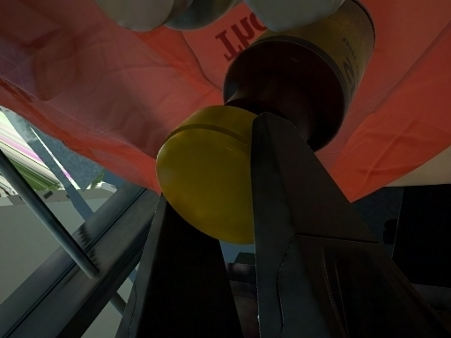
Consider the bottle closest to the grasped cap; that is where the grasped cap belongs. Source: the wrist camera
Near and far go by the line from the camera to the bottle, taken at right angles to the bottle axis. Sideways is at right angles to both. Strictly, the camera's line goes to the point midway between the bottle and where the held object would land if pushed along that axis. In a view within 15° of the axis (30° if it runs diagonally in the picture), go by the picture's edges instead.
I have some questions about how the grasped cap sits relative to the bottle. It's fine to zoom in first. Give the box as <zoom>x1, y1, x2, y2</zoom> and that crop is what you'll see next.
<zoom>120, 10, 360, 250</zoom>
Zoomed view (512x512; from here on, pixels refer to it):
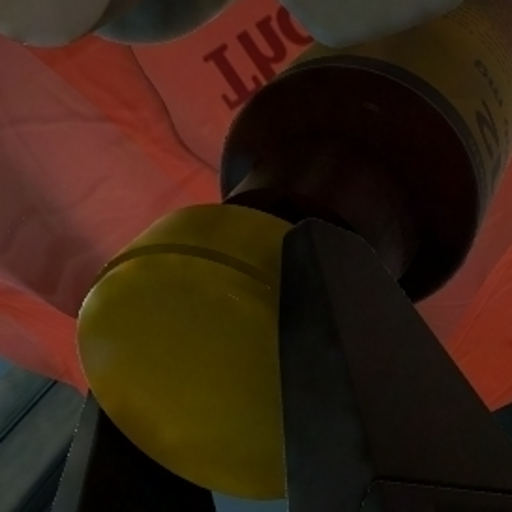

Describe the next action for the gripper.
Move the grasped cap 3 mm away from the camera. Then guide it straight on.

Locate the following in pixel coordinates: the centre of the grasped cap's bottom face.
(248, 329)

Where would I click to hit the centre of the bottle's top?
(285, 277)

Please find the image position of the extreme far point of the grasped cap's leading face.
(197, 398)

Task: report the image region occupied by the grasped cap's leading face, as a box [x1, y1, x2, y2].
[127, 203, 385, 433]

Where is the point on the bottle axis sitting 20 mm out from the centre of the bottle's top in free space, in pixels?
(230, 352)

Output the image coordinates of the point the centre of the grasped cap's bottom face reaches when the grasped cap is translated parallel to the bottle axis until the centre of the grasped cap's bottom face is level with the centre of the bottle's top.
(295, 264)

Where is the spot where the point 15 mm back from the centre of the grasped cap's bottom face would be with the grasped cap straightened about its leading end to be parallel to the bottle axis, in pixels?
(198, 397)

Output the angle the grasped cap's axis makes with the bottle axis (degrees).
1°
